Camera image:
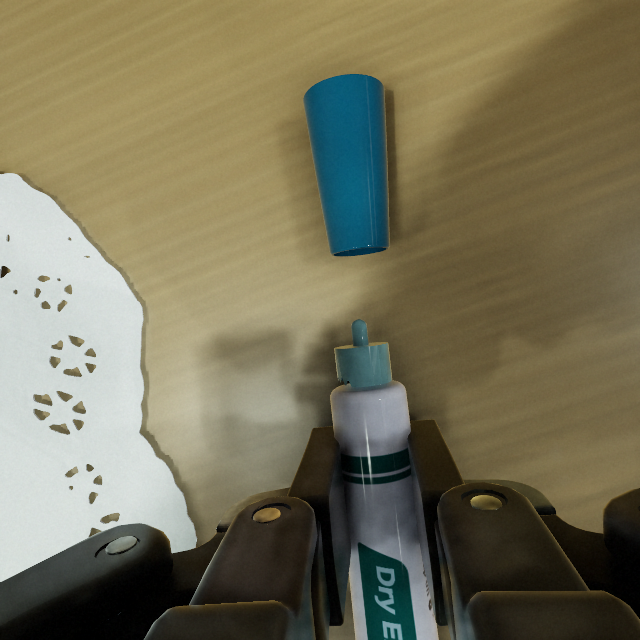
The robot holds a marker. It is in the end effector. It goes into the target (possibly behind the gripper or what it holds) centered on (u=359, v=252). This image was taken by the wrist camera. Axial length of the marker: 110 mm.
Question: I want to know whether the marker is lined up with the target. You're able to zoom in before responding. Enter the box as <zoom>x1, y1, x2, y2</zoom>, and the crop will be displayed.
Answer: <zoom>140, 180, 490, 530</zoom>
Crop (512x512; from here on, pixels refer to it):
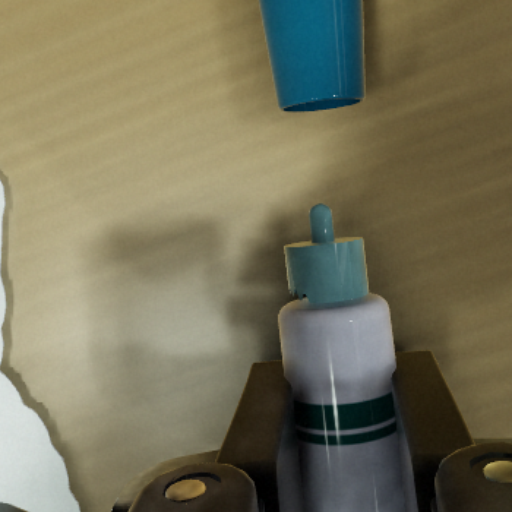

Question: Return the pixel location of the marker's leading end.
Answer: (318, 203)

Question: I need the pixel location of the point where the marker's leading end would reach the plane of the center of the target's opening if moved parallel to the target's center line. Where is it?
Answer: (308, 105)

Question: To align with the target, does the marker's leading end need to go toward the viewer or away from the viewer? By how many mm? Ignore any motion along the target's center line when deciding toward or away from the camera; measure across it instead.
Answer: 2.1 mm away

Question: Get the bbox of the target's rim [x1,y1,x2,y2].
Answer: [283, 98, 361, 111]

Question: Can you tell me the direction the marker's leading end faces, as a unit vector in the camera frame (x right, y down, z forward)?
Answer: [-0.12, -0.99, 0.00]

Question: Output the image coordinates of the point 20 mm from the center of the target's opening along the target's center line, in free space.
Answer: (335, 237)

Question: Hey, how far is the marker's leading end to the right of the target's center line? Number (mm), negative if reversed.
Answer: -2.0

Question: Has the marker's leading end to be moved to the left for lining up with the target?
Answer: no

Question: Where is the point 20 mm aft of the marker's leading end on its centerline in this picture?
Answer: (334, 337)

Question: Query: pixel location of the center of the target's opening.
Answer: (321, 105)

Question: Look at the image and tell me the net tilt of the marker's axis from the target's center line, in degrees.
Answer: 1
